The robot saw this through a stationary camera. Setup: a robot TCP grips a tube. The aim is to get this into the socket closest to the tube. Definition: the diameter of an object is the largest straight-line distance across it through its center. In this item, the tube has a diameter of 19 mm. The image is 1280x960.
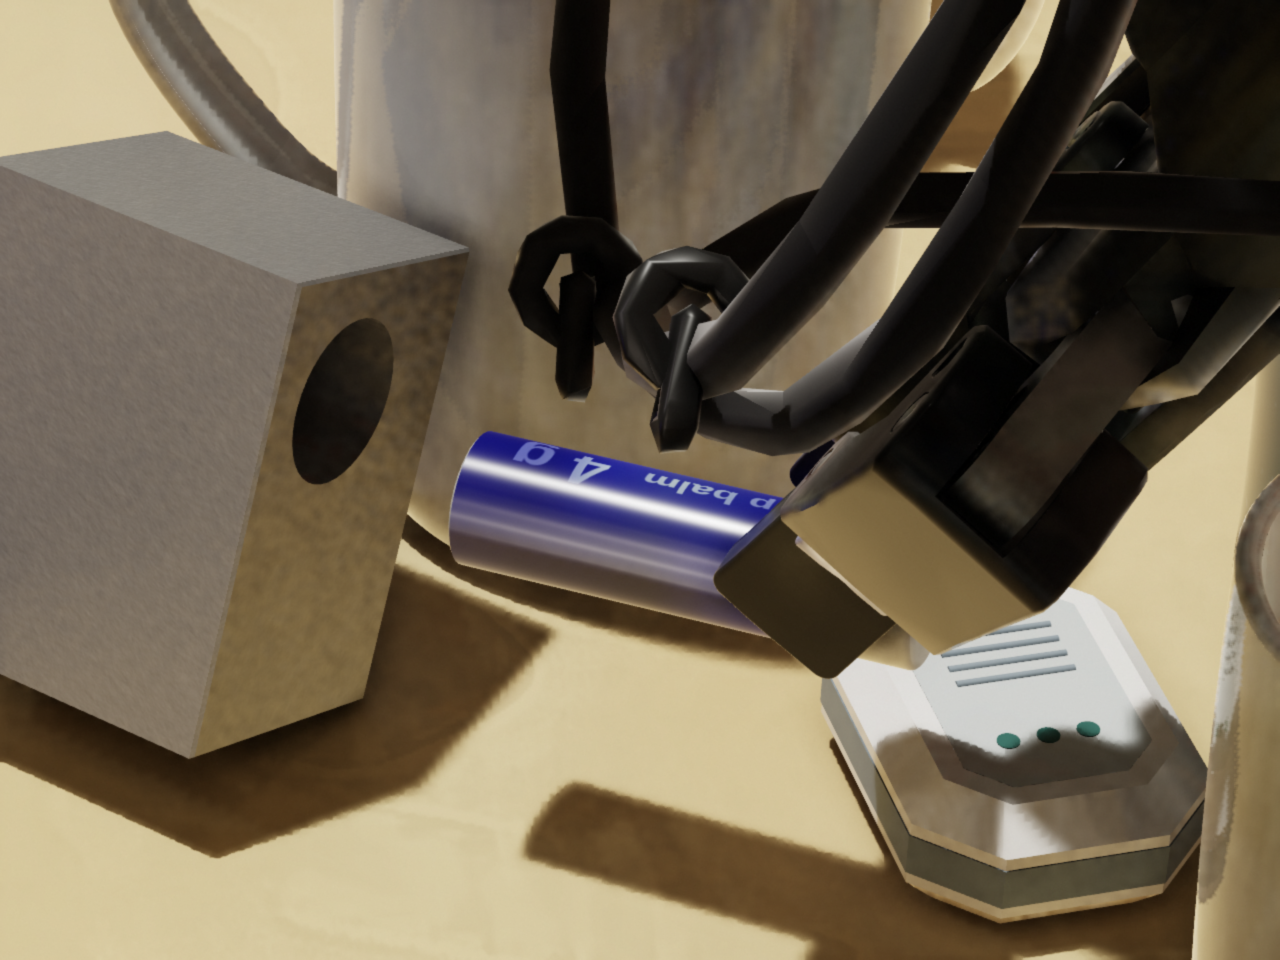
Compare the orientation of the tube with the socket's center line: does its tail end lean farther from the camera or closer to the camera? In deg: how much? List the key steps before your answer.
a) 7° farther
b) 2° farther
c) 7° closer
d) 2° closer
If it were straight, the tube would be seen about 64° from end-on
It's seen about 71° from end-on
Its tail end leans 71 - 64 = 7° farther from the camera, so its leading end points closer to the camera
=> a
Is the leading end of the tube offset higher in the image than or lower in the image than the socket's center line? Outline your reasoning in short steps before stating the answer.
Leading end at [473, 497], socket at [343, 401]
Gap along the axis ≈ 24.7 mm
Pushed straight in, it lands at [327, 437]
Its miss has a component of 39.2 px down in the image
Scale that way ≈ 7.1 px/mm
Offset = 39.2 / 7.1 = 5.5 mm
=> Lower
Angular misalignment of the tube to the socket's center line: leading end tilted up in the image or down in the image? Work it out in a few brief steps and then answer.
Leading end at [473, 497]
30 mm back along its center line: [674, 544]
If it were straight, that would be at [656, 572]
The difference has a component of 33.1 px up in the image
At about 7.32 px/mm, that's 33.1 / 7.32 = 4.5 mm
Its tail end leans asin(4.5 / 30) = 9° that way, so its leading end points down in the image
=> Down
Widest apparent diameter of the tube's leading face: 136 px
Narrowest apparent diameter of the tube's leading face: 45 px
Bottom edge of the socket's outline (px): [309, 483]
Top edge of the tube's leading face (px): [489, 430]
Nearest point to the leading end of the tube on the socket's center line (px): [489, 461]
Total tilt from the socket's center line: 11°
